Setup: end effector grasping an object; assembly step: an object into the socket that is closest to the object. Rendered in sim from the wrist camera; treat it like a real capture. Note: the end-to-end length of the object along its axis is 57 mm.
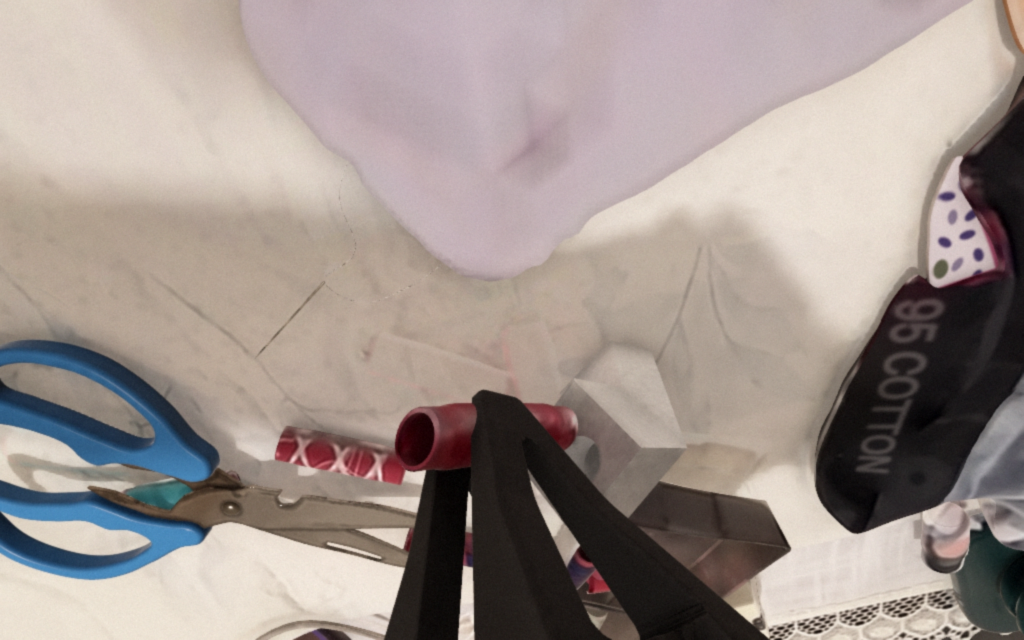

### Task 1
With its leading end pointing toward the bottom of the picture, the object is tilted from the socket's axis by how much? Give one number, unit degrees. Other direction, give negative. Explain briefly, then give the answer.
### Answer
Leading end at [558, 429]
50 mm back along its center line: [439, 437]
If it were straight, that would be at [437, 421]
The difference has a component of 15.8 px toward the bottom of the picture
At about 4.5 px/mm, that's 15.8 / 4.5 = 3.5 mm
Its back end leans asin(3.5 / 50) = 4° that way, so its leading end points toward the top of the picture
Answer: -4
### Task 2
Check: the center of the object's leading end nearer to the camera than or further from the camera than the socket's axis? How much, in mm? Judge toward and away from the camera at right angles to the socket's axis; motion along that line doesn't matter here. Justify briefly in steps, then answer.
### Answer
Leading end at [558, 429], socket at [577, 462]
Gap along the axis ≈ 7.0 mm
Pushed straight in, it lands at [571, 429]
Its miss has a component of 5.5 px further from the camera
Scale that way ≈ 2.79 px/mm
Offset = 5.5 / 2.79 = 2.0 mm
Answer: further, 2.0 mm
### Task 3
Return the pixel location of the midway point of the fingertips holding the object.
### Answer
[476, 412]
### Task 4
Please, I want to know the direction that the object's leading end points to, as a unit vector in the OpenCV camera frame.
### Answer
[0.61, 0.12, 0.78]
